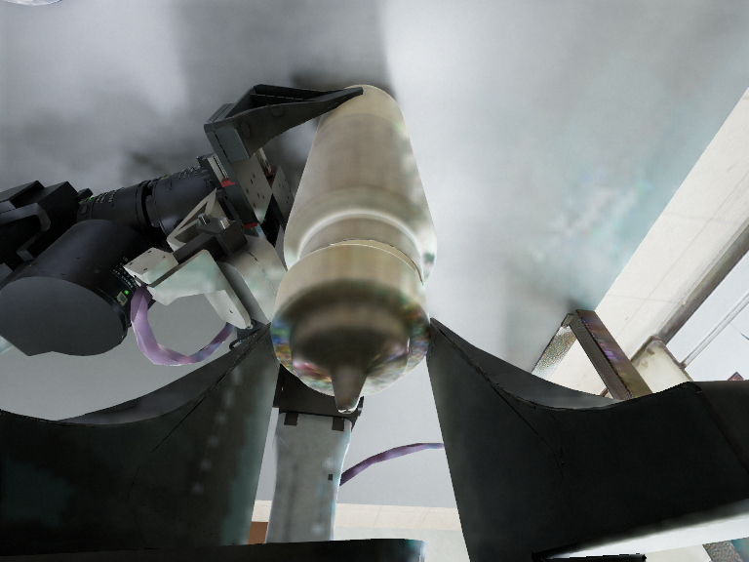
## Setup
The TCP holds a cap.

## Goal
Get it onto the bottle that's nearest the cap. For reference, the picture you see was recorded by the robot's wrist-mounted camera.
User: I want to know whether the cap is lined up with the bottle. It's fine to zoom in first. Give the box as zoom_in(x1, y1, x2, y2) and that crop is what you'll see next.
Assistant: zoom_in(220, 140, 520, 440)
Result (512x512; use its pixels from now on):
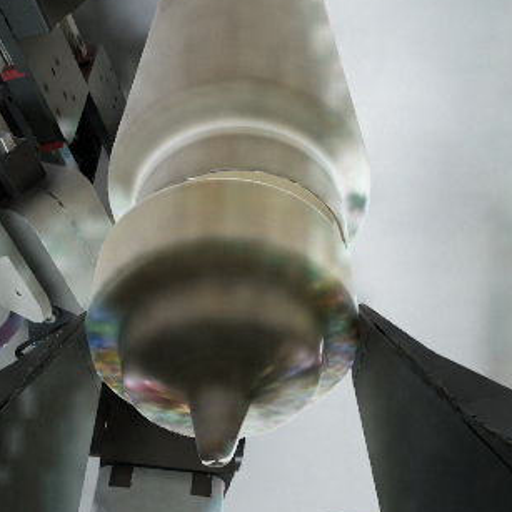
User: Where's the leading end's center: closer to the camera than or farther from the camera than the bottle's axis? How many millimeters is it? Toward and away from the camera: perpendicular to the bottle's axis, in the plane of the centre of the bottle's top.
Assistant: Farther, 2.6 mm
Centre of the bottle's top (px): (239, 260)
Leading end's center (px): (224, 281)
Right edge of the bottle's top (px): (349, 263)
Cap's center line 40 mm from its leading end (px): (223, 425)
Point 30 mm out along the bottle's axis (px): (237, 355)
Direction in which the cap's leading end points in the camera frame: [-0.04, -0.63, 0.78]
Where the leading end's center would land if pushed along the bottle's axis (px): (225, 268)
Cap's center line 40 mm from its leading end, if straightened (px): (219, 424)
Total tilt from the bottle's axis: 1°
